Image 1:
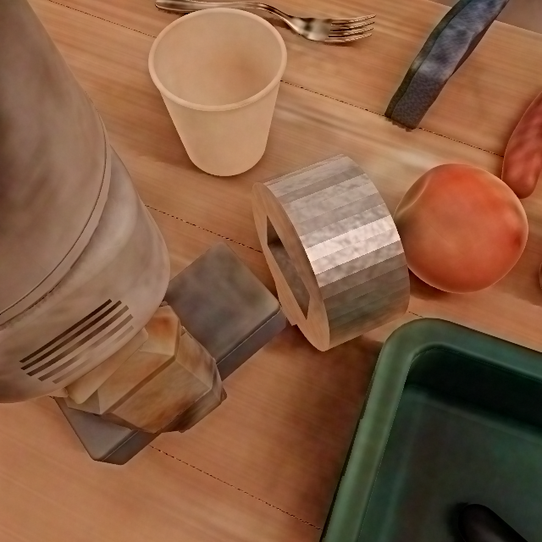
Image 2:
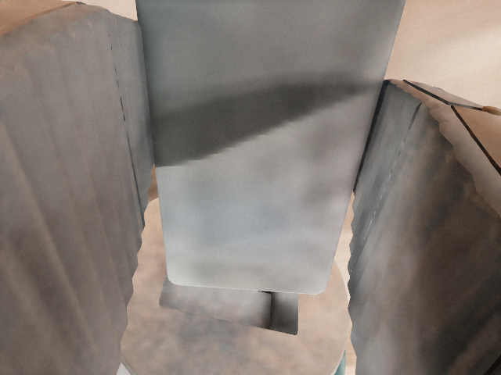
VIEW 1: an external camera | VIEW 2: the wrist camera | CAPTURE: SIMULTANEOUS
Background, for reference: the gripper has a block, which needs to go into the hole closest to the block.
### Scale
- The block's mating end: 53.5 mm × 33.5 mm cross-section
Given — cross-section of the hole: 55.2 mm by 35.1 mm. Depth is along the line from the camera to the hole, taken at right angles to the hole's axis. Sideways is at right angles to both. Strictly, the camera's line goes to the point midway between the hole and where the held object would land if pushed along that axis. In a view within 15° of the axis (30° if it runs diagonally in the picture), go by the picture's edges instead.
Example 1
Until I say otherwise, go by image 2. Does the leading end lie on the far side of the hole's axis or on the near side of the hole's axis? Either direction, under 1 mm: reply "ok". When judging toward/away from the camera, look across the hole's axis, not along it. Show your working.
Image 2: leading end at (248, 255), hole at (235, 279)
Image 1: leading end at (257, 280), hole at (286, 268)
Let g be the gap along the axis, d the offset away from image 2's camera, and s the offset to the right in image 2
s ≈ -0.3 mm
In image 2 it looks 10.0 mm out along the axis: 0.51 g + 0.86 d = 10.0
In image 1 it looks 18.3 mm out along the axis: 0.98 g + 0.21 d + 0.02 s = 18.3
Solving: g = 18.5 mm, d = 0.6 mm
=> ok
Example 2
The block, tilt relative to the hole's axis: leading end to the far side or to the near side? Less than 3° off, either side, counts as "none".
Near side
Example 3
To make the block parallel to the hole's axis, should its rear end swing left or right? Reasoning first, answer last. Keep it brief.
Leading end at (248, 255)
50 mm back along its center line: (257, 138)
If it were straight, that would be at (299, 164)
The difference has a component of 50.9 px left
At about 3.49 px/mm, that's 50.9 / 3.49 = 14.6 mm
Its rear end leans asin(14.6 / 50) = 17° that way, so its leading end points right
=> Right
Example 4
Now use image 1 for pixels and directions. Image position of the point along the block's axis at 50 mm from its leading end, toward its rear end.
(187, 338)
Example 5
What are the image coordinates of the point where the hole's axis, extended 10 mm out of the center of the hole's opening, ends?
(270, 274)
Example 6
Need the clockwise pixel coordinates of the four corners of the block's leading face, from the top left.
(222, 238), (281, 303), (290, 322), (236, 261)
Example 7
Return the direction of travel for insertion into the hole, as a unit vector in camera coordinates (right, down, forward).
[0.91, -0.37, 0.19]
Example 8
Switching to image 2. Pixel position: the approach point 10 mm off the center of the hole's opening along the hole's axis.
(242, 267)
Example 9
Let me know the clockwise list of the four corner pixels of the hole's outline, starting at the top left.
(178, 228), (298, 258), (298, 335), (157, 305)
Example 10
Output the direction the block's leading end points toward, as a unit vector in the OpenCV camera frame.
[-0.06, 0.80, 0.60]
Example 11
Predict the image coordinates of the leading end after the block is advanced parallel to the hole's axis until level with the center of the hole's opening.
(235, 278)
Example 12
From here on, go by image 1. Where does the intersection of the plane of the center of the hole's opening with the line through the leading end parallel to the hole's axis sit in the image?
(287, 268)
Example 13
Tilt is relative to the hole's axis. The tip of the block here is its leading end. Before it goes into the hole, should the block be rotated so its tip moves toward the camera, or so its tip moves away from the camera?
It should be rotated so its tip moves away from the camera.
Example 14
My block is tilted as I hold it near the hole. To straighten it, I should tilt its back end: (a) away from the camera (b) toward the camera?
b
